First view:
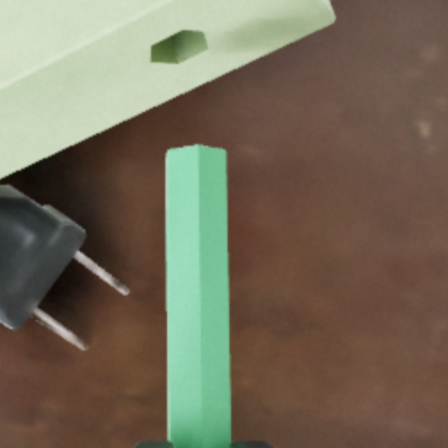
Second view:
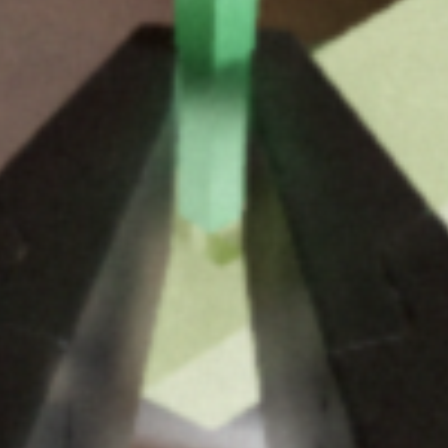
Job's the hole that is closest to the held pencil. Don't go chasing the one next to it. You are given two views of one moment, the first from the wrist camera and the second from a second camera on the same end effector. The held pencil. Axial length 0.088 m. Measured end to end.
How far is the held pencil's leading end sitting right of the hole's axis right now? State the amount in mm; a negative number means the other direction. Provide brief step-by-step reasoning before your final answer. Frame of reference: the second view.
Leading end at (210, 199), hole at (222, 228)
Gap along the axis ≈ 13.7 mm
Pushed straight in, it lands at (238, 226)
Its miss has a component of 15.8 px right
Scale that way ≈ 8.28 px/mm
Offset = 15.8 / 8.28 = 1.9 mm
Answer: +1.9
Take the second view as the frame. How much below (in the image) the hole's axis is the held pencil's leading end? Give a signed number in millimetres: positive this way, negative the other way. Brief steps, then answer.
Leading end at (210, 199), hole at (222, 228)
Gap along the axis ≈ 13.7 mm
Pushed straight in, it lands at (238, 226)
Its miss has a component of 1.9 px up in the image
Scale that way ≈ 8.84 px/mm
Offset = 1.9 / 8.84 = 0.2 mm
Answer: -0.2
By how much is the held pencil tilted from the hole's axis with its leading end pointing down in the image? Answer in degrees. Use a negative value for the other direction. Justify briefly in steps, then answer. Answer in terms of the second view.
Leading end at (210, 199)
50 mm back along its center line: (215, 13)
If it were straight, that would be at (70, 65)
The difference has a component of 47.6 px up in the image
At about 11.3 px/mm, that's 47.6 / 11.3 = 4.2 mm
Its tail end leans asin(4.2 / 50) = 5° that way, so its leading end points down in the image
Answer: +5
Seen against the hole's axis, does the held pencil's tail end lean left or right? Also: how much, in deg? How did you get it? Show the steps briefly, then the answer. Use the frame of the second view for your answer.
Leading end at (210, 199)
50 mm back along its center line: (215, 13)
If it were straight, that would be at (70, 65)
The difference has a component of 138.4 px right
At about 11.12 px/mm, that's 138.4 / 11.12 = 12.4 mm
Its tail end leans asin(12.4 / 50) = 14° that way, so its leading end points left
Answer: 14° right
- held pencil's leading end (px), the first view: (195, 153)
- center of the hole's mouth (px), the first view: (180, 47)
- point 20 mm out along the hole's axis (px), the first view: (225, 198)
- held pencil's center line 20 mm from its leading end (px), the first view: (197, 320)
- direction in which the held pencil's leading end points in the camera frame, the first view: [0.00, -0.99, 0.13]
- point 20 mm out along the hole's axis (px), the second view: (179, 188)
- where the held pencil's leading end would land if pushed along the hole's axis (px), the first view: (165, 51)
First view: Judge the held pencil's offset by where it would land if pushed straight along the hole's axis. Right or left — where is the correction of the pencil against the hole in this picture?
Right
